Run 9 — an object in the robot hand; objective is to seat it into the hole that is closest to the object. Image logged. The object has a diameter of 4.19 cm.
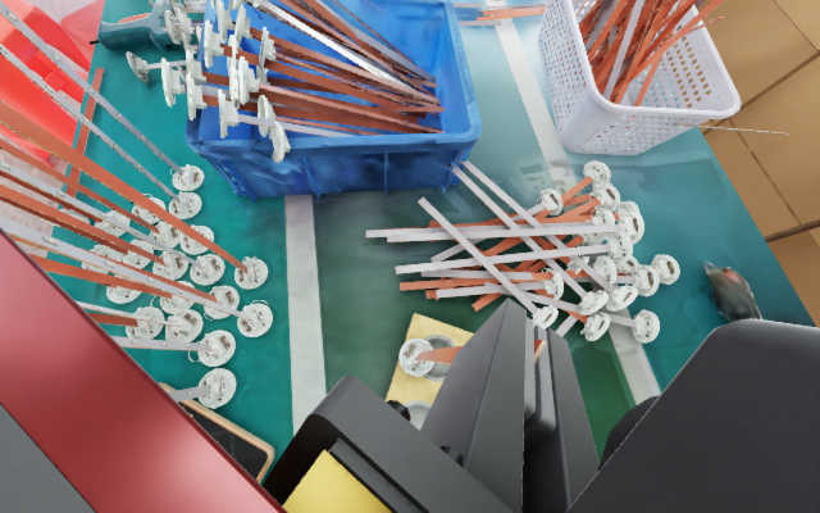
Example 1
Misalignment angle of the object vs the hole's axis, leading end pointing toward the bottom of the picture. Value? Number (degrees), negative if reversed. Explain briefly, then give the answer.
Leading end at (416, 356)
50 mm back along its center line: (420, 357)
If it were straight, that would be at (421, 356)
The difference has a component of 0.4 px toward the bottom of the picture
At about 1.04 px/mm, that's 0.4 / 1.04 = 0.4 mm
Its back end leans asin(0.4 / 50) = 0° that way
Answer: 0
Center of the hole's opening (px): (437, 357)
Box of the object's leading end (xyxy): [398, 338, 434, 376]
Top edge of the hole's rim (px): (436, 337)
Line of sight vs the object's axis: 5°

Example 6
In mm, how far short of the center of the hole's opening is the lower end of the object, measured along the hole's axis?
Unclear when looking along the axis: probably 0 to 8 mm. A side view would help.
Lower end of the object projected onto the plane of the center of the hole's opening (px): (416, 356)
